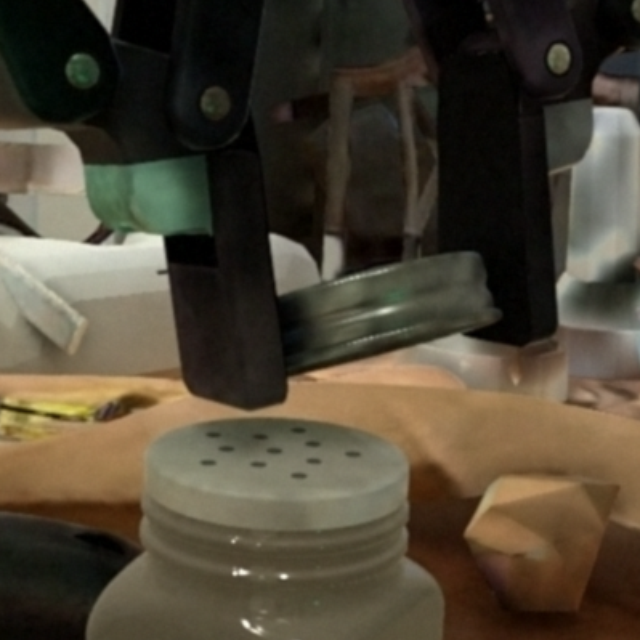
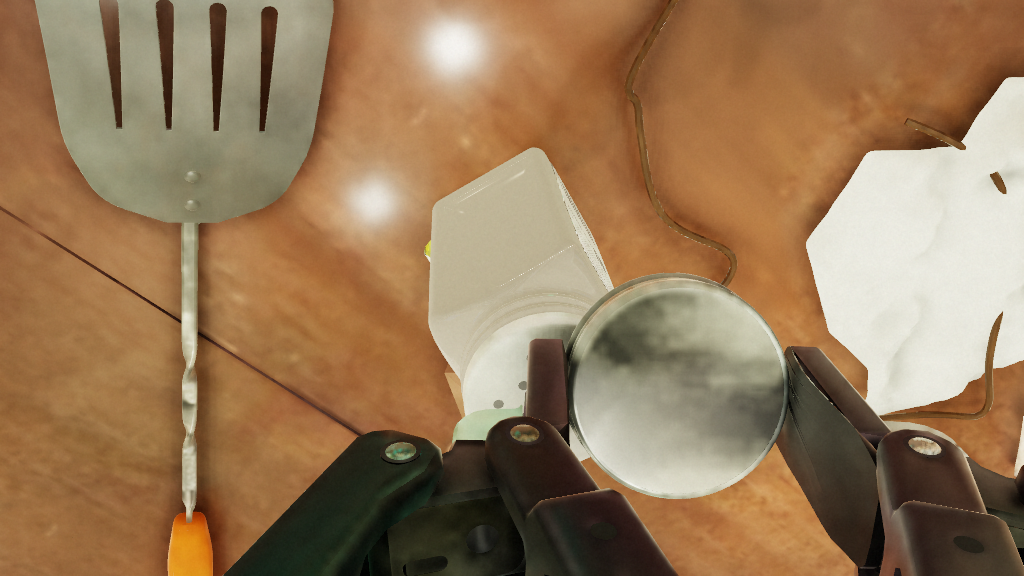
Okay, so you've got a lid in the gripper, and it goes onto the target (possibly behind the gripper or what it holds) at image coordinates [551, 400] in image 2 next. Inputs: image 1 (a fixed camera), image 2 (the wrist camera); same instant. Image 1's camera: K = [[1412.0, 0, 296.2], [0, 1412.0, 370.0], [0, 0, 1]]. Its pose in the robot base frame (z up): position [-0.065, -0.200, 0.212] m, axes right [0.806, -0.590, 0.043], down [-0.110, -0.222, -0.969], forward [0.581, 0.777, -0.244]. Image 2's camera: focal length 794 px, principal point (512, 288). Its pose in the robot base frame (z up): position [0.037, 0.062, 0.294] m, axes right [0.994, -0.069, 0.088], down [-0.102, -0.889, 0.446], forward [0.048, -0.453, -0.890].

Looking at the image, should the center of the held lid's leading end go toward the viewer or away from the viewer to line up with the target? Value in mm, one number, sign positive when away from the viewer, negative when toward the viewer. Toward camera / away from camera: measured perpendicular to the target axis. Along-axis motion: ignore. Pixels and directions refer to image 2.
+2.6

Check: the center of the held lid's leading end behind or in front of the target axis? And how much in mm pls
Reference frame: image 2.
In front, 2.6 mm

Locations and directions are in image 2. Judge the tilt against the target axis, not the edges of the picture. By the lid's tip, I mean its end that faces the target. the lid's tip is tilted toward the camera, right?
no

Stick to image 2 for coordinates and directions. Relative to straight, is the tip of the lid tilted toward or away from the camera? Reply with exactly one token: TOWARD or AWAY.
AWAY
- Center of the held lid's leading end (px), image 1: (367, 354)
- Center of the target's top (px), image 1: (277, 451)
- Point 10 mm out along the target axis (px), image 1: (280, 385)
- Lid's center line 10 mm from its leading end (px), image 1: (351, 294)
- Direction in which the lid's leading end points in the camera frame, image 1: [0.25, 0.97, -0.03]
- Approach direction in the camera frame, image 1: [-0.04, 0.97, 0.24]
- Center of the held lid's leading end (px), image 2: (668, 380)
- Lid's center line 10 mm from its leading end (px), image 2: (678, 390)
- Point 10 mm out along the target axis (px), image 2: (557, 427)
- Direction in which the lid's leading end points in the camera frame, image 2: [0.02, -0.08, 1.00]
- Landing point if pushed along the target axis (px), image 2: (656, 354)
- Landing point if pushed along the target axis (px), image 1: (363, 415)
